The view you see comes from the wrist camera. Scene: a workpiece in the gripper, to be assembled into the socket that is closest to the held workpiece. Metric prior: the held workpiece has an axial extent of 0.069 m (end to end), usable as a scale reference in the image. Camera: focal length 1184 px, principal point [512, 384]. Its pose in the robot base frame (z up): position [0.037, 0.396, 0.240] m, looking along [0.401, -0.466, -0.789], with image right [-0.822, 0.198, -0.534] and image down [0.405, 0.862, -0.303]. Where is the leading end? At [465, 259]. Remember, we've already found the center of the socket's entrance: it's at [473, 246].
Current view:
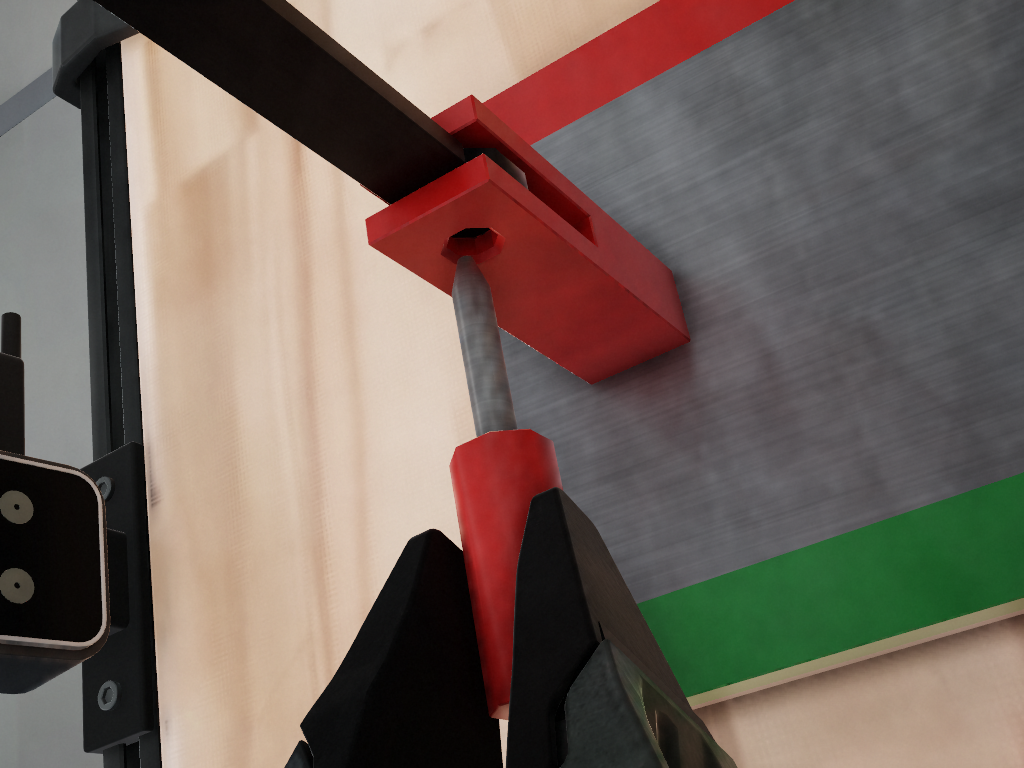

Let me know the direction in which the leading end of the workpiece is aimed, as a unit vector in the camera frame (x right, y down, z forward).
[-0.17, -0.87, 0.46]

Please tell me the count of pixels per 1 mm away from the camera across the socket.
3.7

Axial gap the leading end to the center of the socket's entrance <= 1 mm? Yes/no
Yes

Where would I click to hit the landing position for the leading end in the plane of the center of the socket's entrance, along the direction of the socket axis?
[464, 255]

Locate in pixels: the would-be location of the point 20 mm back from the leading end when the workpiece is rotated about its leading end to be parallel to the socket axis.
[485, 372]

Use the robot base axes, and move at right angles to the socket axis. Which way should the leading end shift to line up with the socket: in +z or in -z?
+z

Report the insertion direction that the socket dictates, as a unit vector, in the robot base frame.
[-0.04, -1.00, 0.00]

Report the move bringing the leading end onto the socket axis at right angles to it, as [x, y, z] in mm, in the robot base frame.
[-2.5, 0.1, 1.2]

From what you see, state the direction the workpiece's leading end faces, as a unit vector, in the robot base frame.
[-0.03, -1.00, -0.01]

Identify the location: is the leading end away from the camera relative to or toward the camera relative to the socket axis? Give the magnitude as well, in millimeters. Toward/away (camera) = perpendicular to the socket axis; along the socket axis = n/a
2.3 mm away

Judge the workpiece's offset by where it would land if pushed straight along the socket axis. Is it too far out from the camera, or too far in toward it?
Too far out from the camera, 2.3 mm.

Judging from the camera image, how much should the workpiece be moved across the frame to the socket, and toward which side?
1.6 mm toward the right

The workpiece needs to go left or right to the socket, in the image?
Right
